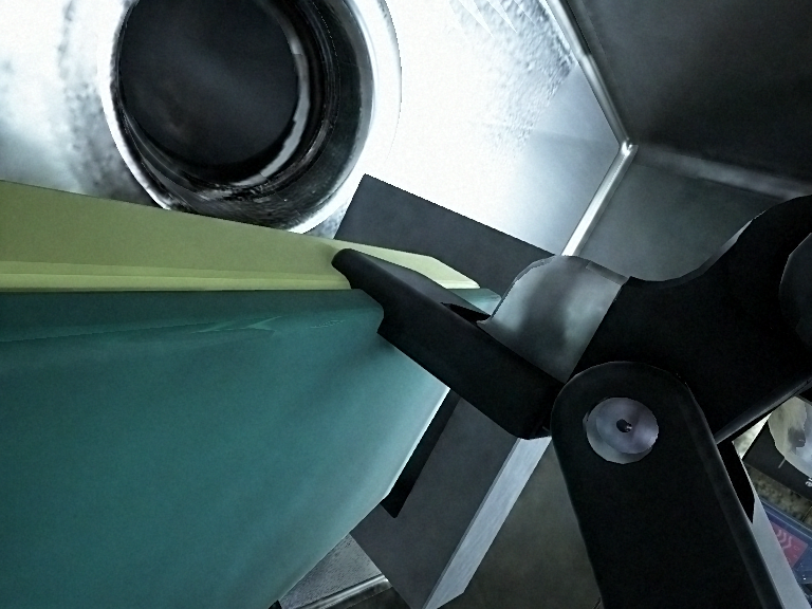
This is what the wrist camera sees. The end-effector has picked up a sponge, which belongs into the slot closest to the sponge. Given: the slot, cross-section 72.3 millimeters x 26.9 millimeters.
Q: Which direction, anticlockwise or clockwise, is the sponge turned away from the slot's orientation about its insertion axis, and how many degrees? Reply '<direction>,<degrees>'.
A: clockwise,3

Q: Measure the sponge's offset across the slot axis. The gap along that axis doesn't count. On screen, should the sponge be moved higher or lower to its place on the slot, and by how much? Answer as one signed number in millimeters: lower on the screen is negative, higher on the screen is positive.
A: -9 mm

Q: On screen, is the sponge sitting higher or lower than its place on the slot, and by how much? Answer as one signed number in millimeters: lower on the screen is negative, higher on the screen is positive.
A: +9 mm

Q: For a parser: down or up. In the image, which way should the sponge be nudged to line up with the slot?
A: down

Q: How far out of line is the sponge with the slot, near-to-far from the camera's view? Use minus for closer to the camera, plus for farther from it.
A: -10 mm

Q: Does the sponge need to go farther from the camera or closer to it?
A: Farther from the camera, by 10 mm.

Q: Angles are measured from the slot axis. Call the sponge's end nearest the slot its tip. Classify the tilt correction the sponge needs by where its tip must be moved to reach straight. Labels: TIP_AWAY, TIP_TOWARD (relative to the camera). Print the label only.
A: TIP_TOWARD

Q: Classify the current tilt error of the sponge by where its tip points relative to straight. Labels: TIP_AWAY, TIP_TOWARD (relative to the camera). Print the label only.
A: TIP_AWAY

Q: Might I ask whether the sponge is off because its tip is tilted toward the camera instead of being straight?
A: No

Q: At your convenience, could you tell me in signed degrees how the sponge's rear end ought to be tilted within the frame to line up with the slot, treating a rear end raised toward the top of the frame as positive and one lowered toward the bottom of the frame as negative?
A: +12°

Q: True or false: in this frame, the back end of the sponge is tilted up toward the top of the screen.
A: False

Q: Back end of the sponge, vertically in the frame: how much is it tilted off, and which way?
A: 12°, down
